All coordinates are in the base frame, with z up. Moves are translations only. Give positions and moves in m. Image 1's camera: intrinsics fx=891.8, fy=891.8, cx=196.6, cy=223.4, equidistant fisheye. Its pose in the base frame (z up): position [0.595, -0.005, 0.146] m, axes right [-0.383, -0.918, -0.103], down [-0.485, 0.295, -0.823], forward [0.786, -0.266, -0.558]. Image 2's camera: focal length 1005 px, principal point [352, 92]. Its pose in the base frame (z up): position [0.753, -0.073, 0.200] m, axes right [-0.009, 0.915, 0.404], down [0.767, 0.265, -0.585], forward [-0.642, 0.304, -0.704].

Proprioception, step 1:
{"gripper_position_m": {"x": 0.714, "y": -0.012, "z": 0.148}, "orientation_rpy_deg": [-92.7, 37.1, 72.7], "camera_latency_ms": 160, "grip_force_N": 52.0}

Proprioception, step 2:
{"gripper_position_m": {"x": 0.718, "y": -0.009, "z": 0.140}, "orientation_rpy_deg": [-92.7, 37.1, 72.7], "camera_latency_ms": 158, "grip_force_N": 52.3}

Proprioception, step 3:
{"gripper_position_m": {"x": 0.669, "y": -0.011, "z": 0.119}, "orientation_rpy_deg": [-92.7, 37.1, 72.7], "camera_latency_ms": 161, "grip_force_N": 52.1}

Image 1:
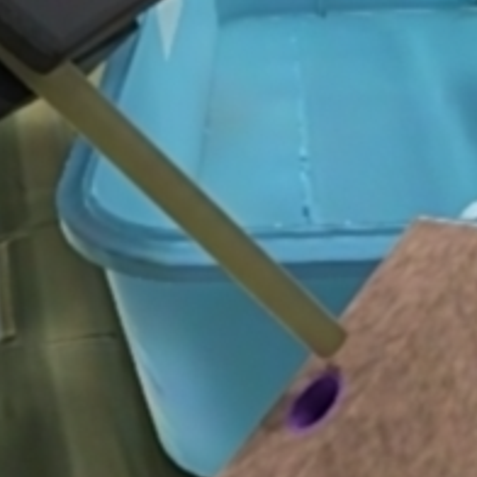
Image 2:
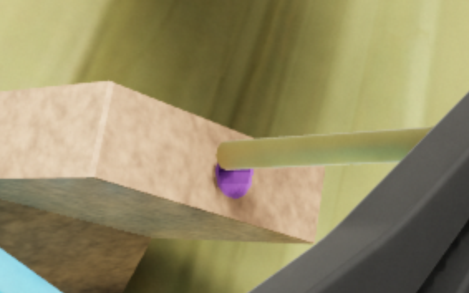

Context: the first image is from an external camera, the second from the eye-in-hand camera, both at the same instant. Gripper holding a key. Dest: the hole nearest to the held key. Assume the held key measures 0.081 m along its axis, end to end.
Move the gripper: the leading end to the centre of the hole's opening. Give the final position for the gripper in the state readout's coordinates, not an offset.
{"x": 0.667, "y": -0.008, "z": 0.113}

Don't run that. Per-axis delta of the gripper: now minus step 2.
{"x": -0.049, "y": -0.002, "z": -0.021}
